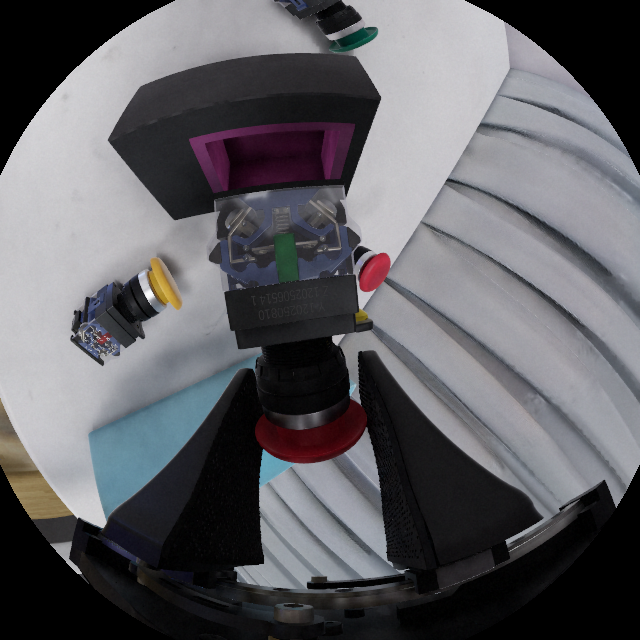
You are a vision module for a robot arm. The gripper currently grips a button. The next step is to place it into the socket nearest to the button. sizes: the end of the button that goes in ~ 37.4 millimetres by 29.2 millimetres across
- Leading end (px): [278, 200]
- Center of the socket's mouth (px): [274, 166]
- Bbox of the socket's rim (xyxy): [204, 130, 340, 199]
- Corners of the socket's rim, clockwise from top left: [204, 143], [340, 130], [327, 189], [227, 199]
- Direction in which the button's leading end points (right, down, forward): [-0.12, -0.98, -0.19]
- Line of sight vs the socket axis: 47°
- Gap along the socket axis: 15.2 mm
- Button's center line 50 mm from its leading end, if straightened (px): [295, 377]
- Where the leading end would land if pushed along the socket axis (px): [276, 164]
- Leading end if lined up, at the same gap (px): [276, 202]

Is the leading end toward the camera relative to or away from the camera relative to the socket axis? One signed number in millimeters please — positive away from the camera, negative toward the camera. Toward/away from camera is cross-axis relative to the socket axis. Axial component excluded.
-0.8

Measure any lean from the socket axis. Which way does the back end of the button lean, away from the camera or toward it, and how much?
Away from the camera, 17 degrees.

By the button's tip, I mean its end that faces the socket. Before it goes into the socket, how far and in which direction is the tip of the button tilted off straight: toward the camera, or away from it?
17° toward the camera

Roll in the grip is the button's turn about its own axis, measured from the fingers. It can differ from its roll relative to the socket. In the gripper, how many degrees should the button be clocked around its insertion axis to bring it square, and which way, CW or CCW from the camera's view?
11° CCW
